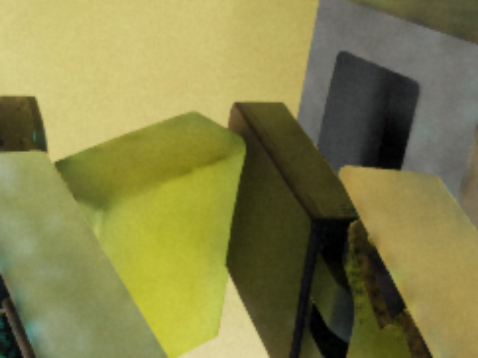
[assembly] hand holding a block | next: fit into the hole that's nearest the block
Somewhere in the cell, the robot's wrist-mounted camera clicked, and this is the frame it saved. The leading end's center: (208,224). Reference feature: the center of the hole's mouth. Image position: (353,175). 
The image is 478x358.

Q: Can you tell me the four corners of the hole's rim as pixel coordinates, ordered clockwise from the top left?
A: (336,48), (422,80), (370,297), (294,258)
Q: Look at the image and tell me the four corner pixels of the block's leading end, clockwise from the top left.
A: (192,105), (259,138), (223,335), (163,297)
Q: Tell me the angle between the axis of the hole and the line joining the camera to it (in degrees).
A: 39
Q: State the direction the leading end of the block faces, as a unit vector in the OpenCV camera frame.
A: [0.78, -0.34, 0.52]
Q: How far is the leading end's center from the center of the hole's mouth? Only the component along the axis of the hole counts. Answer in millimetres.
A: 24.5 mm
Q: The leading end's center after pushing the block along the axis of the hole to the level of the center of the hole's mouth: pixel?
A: (317,177)
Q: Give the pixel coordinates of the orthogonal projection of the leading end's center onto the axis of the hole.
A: (244,224)
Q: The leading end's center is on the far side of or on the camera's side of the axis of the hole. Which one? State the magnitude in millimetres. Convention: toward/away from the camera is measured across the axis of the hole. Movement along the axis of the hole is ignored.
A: 6.2 mm to the far side
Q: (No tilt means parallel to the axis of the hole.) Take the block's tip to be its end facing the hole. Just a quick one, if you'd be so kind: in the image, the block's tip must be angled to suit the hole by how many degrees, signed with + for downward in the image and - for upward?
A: +2°
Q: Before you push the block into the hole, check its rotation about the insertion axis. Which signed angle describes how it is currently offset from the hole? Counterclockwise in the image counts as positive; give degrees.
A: -2°
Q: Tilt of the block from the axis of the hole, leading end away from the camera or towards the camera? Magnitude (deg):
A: 1° towards
